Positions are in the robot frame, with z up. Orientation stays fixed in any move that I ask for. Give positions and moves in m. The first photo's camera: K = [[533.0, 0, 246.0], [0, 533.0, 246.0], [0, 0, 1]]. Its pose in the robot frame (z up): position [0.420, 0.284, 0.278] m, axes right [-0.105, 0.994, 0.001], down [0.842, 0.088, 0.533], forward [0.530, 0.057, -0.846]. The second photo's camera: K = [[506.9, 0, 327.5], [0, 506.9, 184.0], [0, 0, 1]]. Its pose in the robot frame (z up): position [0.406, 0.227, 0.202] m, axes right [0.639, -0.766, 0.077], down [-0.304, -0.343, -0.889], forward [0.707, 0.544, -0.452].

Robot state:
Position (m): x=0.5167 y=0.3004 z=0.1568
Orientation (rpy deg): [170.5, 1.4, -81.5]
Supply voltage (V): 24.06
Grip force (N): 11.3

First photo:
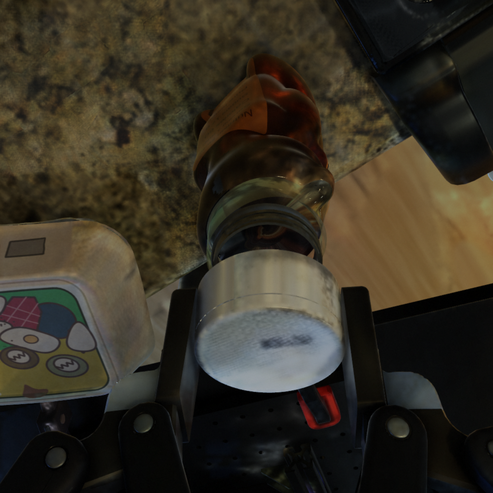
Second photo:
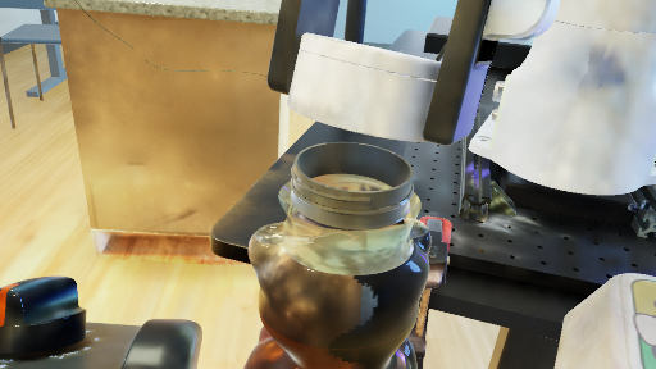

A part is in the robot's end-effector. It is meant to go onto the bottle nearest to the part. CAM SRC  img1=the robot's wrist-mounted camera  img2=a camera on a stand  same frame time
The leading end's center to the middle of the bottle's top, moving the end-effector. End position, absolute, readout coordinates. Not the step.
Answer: x=0.5151 y=0.3003 z=0.1441
